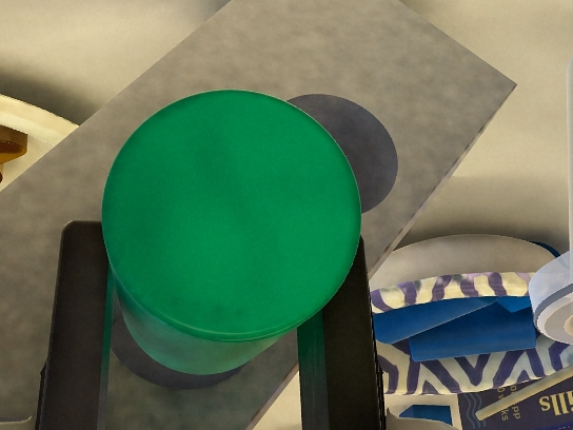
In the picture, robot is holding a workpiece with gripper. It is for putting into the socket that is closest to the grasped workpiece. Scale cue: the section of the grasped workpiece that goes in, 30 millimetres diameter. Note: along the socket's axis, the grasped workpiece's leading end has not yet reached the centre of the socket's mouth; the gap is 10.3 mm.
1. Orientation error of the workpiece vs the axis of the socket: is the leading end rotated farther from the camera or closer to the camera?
Farther
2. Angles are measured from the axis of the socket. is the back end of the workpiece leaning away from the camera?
no
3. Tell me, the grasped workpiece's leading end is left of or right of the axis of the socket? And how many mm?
Right, 2.2 mm
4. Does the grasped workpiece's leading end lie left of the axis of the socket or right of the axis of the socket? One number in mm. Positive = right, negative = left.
+2.2
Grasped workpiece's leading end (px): [204, 290]
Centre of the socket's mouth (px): [186, 306]
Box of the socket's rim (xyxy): [100, 231, 268, 389]
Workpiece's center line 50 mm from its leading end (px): [226, 231]
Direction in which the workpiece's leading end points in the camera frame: [-0.16, 0.28, 0.95]
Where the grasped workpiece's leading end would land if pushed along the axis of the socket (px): [197, 311]
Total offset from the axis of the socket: 2.3 mm
